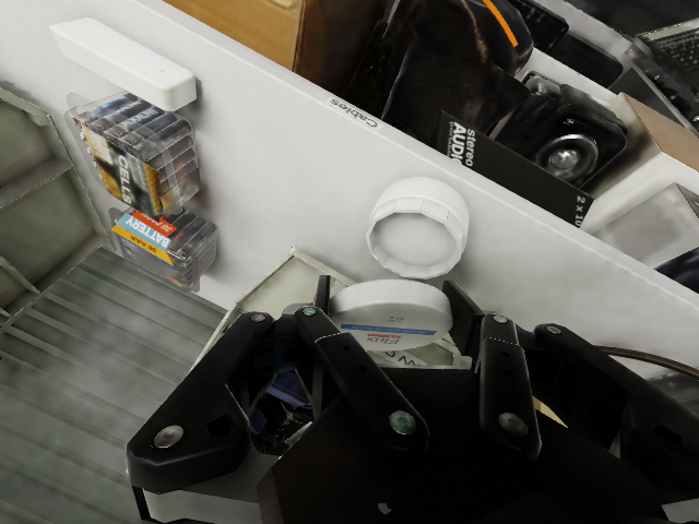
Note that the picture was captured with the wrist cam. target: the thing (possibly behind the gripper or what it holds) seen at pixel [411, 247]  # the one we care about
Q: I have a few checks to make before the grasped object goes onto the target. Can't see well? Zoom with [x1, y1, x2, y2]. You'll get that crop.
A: [290, 190, 540, 440]
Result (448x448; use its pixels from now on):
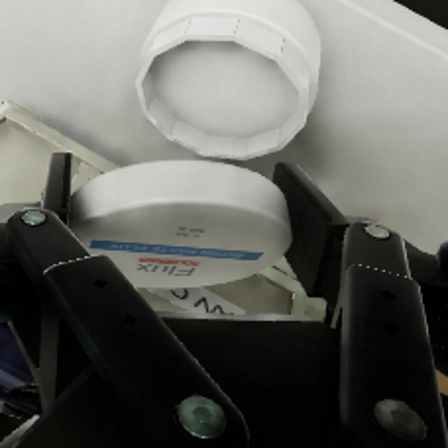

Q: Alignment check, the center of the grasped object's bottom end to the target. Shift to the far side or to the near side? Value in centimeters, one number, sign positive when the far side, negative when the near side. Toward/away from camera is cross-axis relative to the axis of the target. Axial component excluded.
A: -0.6

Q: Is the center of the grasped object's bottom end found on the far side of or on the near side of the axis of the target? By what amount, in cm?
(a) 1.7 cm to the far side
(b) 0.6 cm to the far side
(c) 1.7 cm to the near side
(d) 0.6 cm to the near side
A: b

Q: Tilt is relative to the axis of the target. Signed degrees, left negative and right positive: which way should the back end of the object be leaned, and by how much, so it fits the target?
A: -19°

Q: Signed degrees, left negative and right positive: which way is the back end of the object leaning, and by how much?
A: +19°

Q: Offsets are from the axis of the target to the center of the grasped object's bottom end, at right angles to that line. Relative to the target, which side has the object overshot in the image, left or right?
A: Left

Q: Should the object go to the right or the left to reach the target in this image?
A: The right

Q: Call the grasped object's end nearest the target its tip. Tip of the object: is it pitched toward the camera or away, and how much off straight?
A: Toward, 6°

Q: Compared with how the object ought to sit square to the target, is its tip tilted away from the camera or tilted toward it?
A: Toward it

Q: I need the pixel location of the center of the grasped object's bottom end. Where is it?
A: (173, 213)

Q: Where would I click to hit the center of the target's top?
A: (217, 103)

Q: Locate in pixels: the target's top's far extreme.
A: (200, 154)

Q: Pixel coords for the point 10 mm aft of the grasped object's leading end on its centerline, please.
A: (175, 245)

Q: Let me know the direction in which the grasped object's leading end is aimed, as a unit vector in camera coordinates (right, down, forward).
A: [0.01, -0.82, 0.57]

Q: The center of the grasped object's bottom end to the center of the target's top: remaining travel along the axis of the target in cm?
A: 4.3 cm

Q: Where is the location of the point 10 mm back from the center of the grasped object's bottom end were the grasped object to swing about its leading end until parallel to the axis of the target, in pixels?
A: (163, 241)

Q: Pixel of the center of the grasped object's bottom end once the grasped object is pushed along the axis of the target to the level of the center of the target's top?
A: (205, 112)
